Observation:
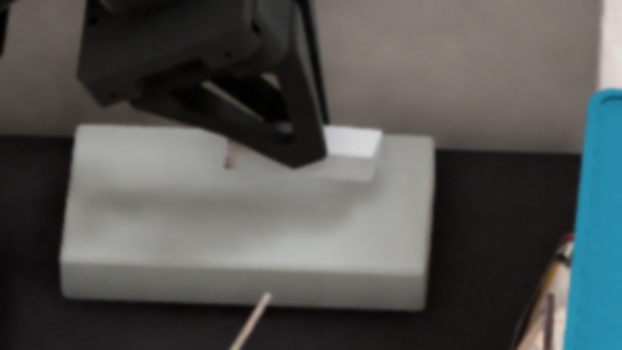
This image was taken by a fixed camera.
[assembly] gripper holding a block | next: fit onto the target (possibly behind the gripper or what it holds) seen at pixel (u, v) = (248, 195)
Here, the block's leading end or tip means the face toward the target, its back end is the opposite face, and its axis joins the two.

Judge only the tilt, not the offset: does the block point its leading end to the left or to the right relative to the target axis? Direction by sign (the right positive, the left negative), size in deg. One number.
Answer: -4
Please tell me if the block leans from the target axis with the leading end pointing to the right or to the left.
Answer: left
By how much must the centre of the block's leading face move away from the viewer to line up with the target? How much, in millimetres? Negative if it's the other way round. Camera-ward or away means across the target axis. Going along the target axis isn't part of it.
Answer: 3.4
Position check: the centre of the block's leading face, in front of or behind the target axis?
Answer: in front
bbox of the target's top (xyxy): [60, 122, 433, 270]
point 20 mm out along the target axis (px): (247, 155)
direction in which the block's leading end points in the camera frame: [-0.07, 0.68, 0.73]
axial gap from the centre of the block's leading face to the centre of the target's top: 19.0 mm
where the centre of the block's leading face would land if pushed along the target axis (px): (302, 200)
